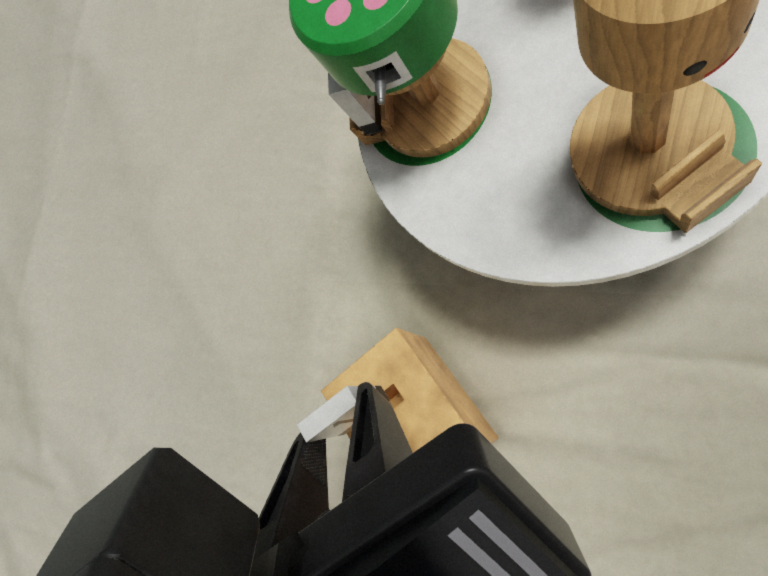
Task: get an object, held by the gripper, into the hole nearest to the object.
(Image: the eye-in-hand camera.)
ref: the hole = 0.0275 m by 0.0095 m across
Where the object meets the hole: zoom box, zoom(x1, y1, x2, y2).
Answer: zoom(300, 340, 450, 490)
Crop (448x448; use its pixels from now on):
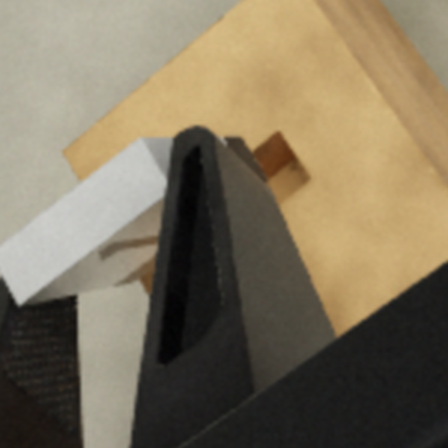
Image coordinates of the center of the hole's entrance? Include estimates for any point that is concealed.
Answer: (230, 206)
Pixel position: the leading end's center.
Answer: (191, 208)
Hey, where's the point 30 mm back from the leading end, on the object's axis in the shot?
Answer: (96, 220)
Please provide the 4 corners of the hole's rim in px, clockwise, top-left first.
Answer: (151, 233), (278, 129), (312, 179), (182, 283)
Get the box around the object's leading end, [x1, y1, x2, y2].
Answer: [112, 135, 273, 280]
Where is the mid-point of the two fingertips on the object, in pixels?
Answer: (123, 220)
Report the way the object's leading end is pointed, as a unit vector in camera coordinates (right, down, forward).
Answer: [0.37, 0.16, 0.91]
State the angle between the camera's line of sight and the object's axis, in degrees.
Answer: 24.1 degrees
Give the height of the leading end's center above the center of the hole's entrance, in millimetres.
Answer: 21.9 mm
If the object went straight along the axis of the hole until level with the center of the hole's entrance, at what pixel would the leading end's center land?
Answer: (251, 207)
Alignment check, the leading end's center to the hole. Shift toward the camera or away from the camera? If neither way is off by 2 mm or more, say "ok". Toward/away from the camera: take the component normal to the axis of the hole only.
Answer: Away
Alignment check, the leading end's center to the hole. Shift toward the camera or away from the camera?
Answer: Away
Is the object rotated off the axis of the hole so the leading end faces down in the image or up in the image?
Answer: Up
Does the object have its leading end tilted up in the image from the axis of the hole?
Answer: Yes
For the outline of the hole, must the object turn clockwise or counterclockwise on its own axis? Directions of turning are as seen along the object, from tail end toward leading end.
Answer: Counterclockwise
